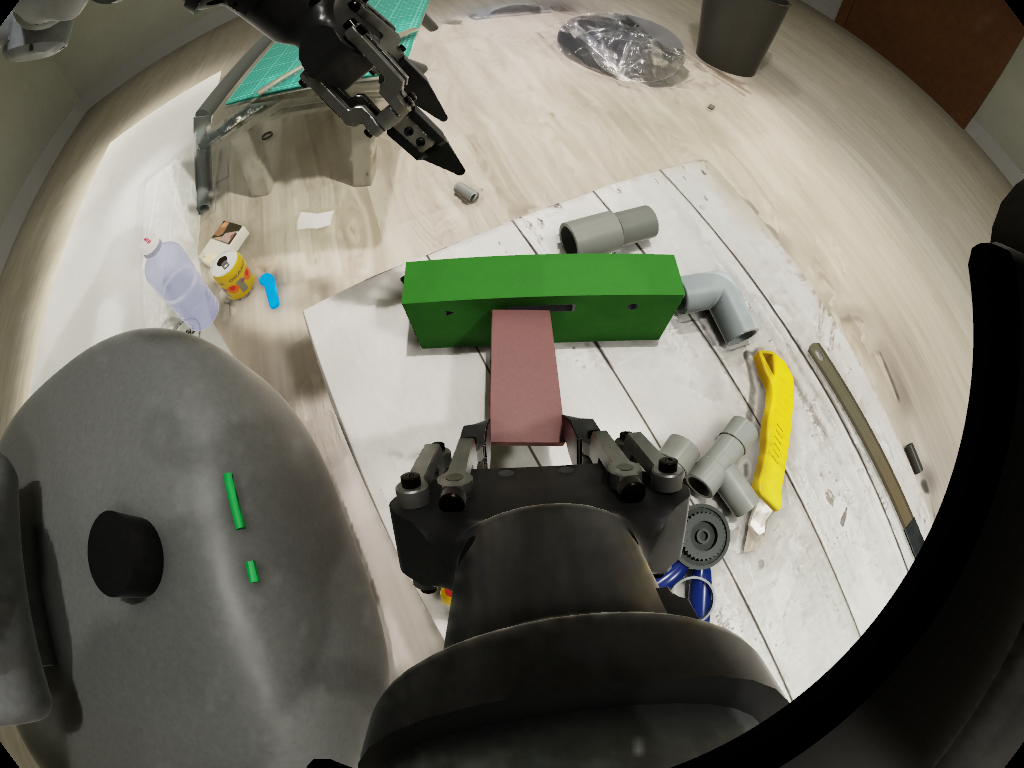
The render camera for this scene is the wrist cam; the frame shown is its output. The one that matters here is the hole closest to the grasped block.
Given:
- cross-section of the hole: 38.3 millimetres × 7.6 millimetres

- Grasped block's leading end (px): [520, 312]
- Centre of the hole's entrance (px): [542, 308]
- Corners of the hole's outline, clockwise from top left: [511, 306], [573, 304], [571, 310], [511, 313]
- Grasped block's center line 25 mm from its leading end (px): [522, 347]
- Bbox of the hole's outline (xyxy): [511, 304, 573, 313]
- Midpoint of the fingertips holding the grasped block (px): [526, 420]
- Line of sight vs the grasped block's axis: 57°
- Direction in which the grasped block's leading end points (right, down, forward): [-0.03, -0.91, 0.40]
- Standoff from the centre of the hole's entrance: 1.8 mm
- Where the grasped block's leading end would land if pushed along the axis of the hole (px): [520, 309]
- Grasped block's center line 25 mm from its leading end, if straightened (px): [522, 348]
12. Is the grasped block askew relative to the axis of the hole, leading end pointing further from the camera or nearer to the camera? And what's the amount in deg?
2° further
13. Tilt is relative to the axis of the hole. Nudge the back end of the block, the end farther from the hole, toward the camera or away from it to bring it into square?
Away from it
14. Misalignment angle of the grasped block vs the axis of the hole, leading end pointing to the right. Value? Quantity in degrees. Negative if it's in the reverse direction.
0
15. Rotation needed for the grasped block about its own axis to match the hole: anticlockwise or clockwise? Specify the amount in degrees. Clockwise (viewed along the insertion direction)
6° anticlockwise
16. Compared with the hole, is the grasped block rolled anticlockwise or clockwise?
Clockwise
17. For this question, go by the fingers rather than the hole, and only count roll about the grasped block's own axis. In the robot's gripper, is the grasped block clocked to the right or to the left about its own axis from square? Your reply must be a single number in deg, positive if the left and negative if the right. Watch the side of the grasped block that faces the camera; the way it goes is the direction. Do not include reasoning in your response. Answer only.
-6
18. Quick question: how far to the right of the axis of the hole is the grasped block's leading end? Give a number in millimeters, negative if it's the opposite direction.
-13.5
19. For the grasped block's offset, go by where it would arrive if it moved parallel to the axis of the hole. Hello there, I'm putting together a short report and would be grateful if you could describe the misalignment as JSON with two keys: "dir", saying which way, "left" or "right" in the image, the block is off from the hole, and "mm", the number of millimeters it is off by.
{"dir": "left", "mm": 13.5}
